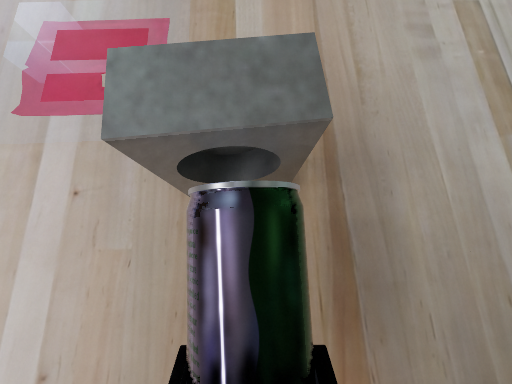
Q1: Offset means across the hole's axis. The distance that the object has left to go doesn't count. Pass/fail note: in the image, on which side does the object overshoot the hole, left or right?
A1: Right

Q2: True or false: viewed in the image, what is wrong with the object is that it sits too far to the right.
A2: True

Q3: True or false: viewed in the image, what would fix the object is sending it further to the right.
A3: False

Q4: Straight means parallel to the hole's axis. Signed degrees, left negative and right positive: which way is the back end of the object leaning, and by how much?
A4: -3°

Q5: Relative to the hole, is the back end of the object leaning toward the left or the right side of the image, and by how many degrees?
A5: Toward the left side, 3 degrees

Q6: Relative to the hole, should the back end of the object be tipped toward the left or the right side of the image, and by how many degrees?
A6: Toward the right side, 3 degrees

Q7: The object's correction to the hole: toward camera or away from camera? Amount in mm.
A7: Away from camera, 15.7 mm.

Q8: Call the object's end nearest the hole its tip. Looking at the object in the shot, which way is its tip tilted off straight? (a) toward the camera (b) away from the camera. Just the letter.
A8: a

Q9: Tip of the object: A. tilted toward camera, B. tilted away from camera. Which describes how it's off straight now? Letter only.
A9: A

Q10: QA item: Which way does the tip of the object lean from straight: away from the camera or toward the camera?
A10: The tip leans 7° toward the camera.
